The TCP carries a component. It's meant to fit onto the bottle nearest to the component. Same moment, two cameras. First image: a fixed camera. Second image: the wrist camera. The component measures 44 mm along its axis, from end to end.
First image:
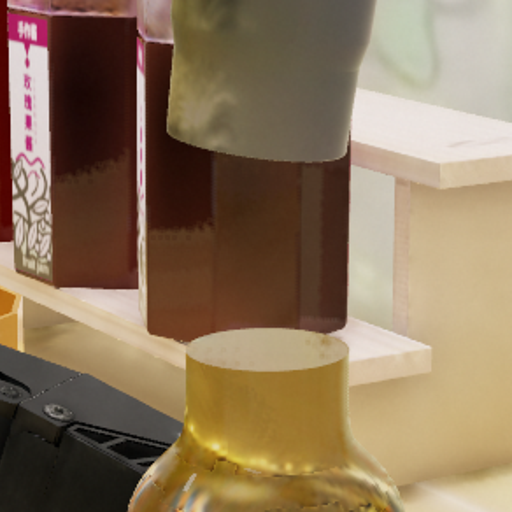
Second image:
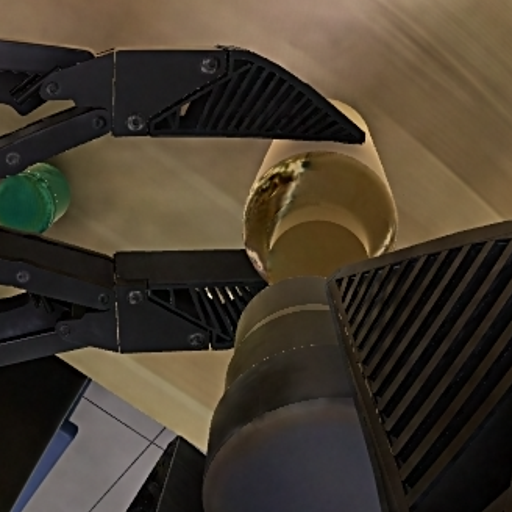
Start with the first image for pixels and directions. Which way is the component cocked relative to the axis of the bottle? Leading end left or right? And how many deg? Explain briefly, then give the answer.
Leading end at x=256, y=142
20 mm back along its center line: x=273, y=6
If it were straight, that would be at x=256, y=5
The difference has a component of 17.2 px right
At about 6.91 px/mm, that's 17.2 / 6.91 = 2.5 mm
Its rear end leans asin(2.5 / 20) = 7° that way, so its leading end points left
So: Left, 7°
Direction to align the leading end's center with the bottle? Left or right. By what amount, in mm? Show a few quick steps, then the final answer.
Leading end at x=256, y=142, bottle at x=267, y=349
Gap along the axis ≈ 31.5 mm
Pushed straight on, it lands at x=255, y=349
Its miss has a component of 12.7 px left
Scale that way ≈ 6.6 px/mm
Offset = 12.7 / 6.6 = 1.9 mm
So: Right, 1.9 mm
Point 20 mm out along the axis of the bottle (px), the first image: x=268, y=219
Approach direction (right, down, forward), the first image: [0.00, 0.96, 0.29]
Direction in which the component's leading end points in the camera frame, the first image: [-0.13, 0.95, 0.29]
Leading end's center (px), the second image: x=305, y=338
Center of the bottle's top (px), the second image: x=318, y=269
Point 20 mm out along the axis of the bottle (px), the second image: x=316, y=308
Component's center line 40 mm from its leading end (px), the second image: x=326, y=478
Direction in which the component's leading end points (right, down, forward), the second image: [-0.01, -0.51, 0.86]
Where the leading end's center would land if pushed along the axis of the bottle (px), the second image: x=310, y=272
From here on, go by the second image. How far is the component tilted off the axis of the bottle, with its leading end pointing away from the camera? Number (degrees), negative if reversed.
3
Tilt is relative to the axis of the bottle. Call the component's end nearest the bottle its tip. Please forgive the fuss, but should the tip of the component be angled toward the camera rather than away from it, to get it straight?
Yes
